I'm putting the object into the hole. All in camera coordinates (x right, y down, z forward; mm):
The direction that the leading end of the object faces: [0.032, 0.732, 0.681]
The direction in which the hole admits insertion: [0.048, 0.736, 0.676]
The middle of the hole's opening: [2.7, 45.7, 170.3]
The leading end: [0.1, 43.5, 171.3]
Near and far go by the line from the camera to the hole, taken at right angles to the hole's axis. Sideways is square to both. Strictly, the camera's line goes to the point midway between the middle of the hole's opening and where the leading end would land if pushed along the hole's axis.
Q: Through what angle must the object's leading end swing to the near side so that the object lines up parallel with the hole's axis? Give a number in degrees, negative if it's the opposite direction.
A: 0

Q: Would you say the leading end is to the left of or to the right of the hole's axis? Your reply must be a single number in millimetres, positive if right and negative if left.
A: -2.4

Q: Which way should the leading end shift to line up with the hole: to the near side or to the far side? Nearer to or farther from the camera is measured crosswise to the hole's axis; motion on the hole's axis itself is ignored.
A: Near side

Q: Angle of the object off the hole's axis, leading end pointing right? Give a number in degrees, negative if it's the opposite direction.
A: -1
